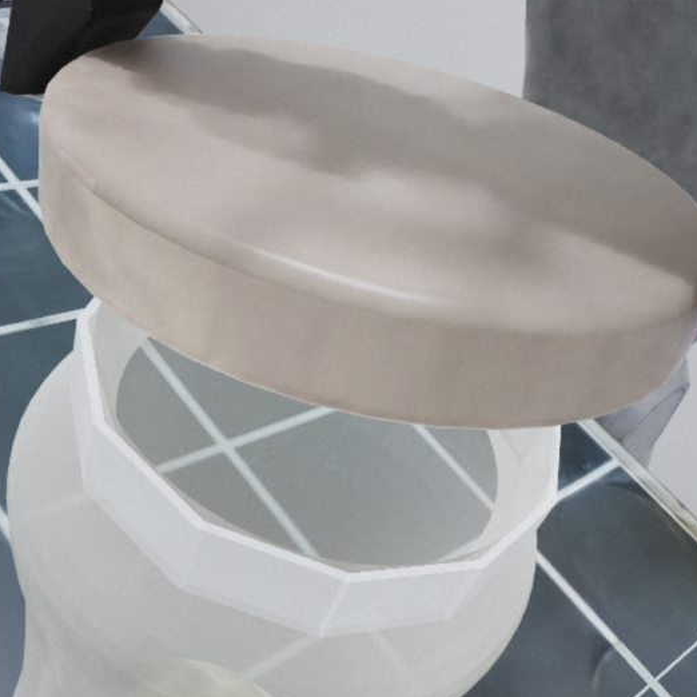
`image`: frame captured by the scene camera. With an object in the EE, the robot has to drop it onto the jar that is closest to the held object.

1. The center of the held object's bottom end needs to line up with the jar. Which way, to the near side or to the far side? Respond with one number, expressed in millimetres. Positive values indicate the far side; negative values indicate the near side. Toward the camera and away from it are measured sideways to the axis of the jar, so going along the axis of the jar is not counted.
-23.1
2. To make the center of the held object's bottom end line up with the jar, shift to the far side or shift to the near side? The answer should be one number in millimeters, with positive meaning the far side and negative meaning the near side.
-23.1
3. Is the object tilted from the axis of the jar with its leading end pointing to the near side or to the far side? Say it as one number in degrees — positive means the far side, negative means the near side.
-8
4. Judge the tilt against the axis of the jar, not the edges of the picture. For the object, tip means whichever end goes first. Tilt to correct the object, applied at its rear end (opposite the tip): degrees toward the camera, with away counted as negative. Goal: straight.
8°
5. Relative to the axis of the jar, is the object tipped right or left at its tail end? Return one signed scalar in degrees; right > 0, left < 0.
-8
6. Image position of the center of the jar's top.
(341, 372)
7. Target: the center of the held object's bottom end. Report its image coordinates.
(383, 244)
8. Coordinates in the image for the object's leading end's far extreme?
(425, 153)
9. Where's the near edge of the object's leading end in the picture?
(306, 411)
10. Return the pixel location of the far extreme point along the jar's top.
(390, 248)
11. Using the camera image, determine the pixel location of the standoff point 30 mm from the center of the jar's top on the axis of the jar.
(404, 216)
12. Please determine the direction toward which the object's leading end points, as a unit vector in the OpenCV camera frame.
[-0.24, 0.79, 0.57]
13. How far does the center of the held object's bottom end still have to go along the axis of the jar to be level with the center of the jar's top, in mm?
10.2 mm
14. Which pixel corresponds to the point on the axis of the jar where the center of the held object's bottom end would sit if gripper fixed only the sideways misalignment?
(361, 324)
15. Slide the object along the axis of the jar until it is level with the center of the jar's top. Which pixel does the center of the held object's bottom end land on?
(365, 290)
